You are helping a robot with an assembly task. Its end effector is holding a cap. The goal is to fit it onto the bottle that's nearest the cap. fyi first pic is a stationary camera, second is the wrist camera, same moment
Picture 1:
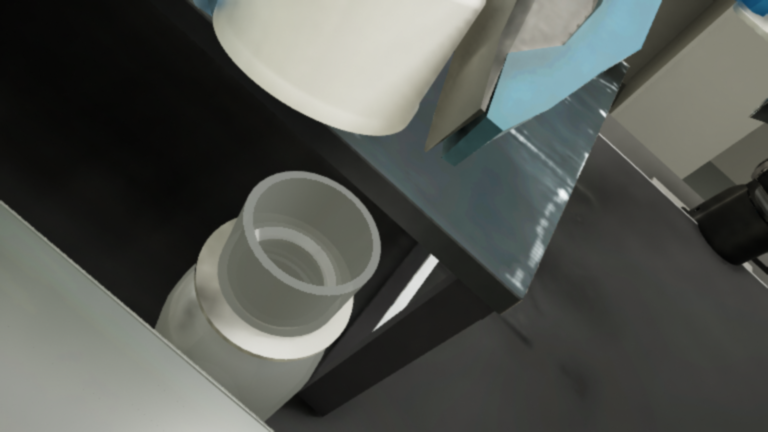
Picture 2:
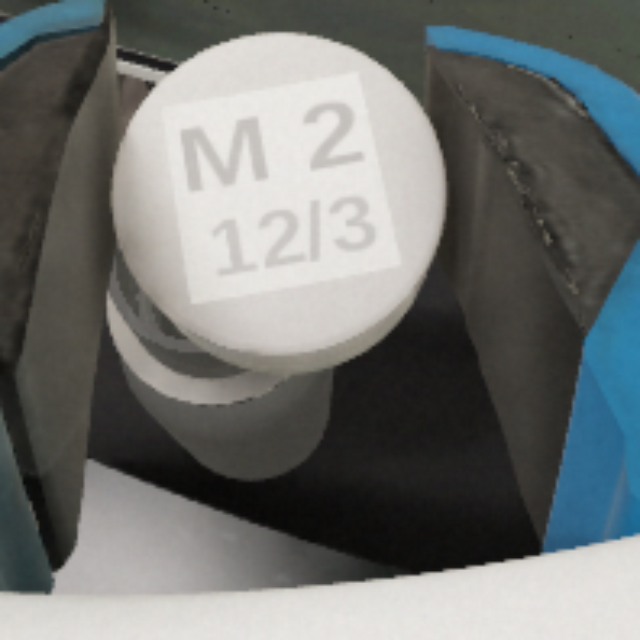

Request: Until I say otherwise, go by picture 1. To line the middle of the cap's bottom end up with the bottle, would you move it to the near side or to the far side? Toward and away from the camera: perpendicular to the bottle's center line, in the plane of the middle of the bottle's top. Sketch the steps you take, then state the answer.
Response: Picture 1: lower end at [320, 61], bottle at [316, 229]
Picture 2: lower end at [286, 230], bottle at [199, 260]
Let g be the gap along the axis, d the offset away from picture 1's camera, and s the offset to the right in picture 1
s ≈ -17.2 mm
In picture 1 it looks 27.0 mm out along the axis: 0.65 g + 0.76 d + 0.08 s = 27.0
In picture 2 it looks 0.0 mm out along the axis: 0.34 g - 0.86 d + 0.38 s = 0.0
Solving: g = 35.9 mm, d = 6.6 mm
Final answer: near side
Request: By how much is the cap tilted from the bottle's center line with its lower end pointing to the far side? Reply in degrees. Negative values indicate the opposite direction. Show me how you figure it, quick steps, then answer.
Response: If it were straight, the cap would be seen about 56° from end-on
It's seen about 66° from end-on
Its rear end leans 66 - 56 = 10° to the far side, so its lower end points to the near side
Final answer: -10
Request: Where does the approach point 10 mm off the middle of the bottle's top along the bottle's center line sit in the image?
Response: [332, 205]
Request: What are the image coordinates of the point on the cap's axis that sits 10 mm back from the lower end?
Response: [344, 16]
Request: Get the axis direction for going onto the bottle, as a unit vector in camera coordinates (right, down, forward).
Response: [-0.47, 0.55, 0.69]
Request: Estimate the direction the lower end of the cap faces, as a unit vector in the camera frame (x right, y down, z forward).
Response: [-0.50, 0.65, 0.57]
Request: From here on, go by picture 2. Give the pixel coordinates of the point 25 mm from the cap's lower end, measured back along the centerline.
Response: [278, 189]
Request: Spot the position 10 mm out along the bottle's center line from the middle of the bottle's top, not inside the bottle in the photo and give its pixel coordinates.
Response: [192, 241]
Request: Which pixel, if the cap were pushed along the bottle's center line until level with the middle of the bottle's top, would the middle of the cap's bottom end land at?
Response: [291, 299]
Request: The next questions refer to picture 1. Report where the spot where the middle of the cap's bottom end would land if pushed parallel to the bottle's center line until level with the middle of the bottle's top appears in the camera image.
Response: [263, 175]
